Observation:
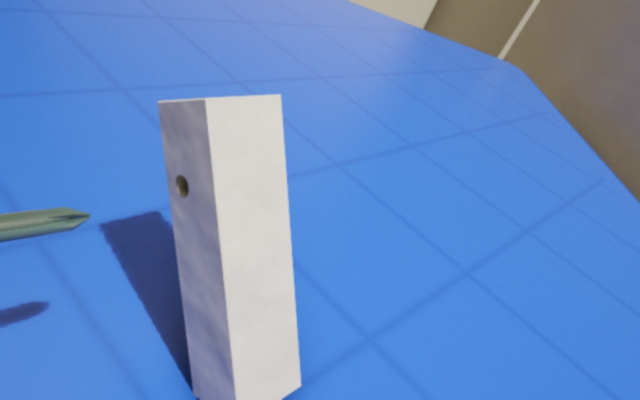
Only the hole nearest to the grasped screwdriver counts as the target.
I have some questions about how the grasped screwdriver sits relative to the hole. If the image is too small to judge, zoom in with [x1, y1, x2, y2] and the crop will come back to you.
[30, 80, 270, 320]
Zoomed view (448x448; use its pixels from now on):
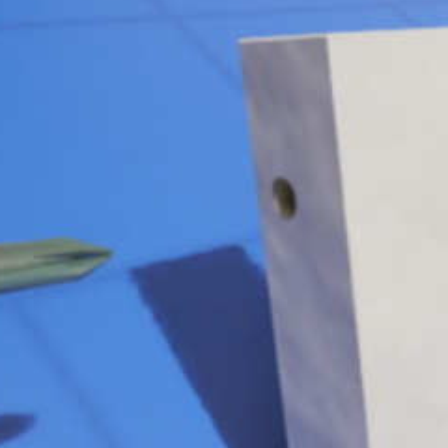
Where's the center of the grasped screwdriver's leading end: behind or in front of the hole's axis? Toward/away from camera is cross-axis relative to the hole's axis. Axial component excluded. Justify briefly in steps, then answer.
Leading end at [110, 253], hole at [283, 198]
Gap along the axis ≈ 28.0 mm
Pushed straight in, it lands at [293, 214]
Its miss has a component of 5.9 px toward the viewer
Scale that way ≈ 3.35 px/mm
Offset = 5.9 / 3.35 = 1.8 mm
Final answer: in front
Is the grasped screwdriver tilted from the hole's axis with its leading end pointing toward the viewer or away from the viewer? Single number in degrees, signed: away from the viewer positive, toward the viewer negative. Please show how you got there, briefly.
If it were straight, the grasped screwdriver would be seen about 70° from end-on
It's seen about 65° from end-on
Its back end leans 70 - 65 = 5° toward the viewer, so its leading end points away from the viewer
Final answer: 5
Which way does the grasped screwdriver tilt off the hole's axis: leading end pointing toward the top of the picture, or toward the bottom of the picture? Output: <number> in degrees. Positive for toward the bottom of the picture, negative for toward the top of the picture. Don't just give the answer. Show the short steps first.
Leading end at [110, 253]
10 mm back along its center line: [30, 264]
If it were straight, that would be at [29, 270]
The difference has a component of 5.5 px toward the top of the picture
At about 8.0 px/mm, that's 5.5 / 8.0 = 0.7 mm
Its back end leans asin(0.7 / 10) = 4° that way, so its leading end points toward the bottom of the picture
Final answer: 4
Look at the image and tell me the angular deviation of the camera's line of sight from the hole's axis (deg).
60°
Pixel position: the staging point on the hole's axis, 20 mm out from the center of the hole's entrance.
[159, 223]
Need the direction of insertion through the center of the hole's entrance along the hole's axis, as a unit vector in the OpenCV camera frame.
[0.67, -0.19, 0.71]
